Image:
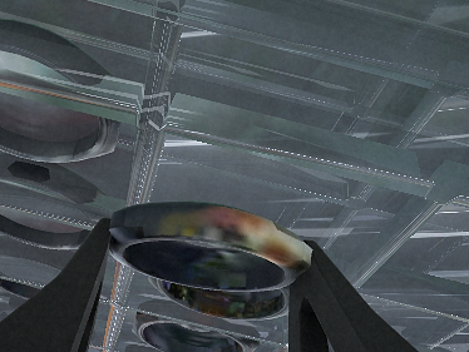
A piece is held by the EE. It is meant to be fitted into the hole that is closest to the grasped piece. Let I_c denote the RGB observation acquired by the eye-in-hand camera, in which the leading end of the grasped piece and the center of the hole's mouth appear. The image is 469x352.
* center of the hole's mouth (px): (263,217)
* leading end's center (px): (209,226)
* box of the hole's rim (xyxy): [137, 128, 426, 285]
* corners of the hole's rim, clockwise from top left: (158,128), (426,197), (344,285), (137,232)
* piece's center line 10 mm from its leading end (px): (203,263)
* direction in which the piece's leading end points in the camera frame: [0.14, -0.89, 0.44]
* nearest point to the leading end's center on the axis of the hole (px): (260,240)
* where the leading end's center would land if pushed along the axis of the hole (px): (213,203)

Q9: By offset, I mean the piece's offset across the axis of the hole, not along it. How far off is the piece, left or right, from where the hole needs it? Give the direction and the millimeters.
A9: 13.9 mm left

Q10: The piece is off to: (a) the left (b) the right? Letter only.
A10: a

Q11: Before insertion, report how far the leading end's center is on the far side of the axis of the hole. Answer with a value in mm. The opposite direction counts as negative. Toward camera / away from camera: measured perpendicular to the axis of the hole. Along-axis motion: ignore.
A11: -2.3

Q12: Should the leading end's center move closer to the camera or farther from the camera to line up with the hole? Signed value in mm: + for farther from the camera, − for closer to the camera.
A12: 2.3

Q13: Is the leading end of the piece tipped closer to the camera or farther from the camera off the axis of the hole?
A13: closer

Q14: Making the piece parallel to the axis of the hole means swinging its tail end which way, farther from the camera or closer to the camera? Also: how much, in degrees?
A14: 10° closer
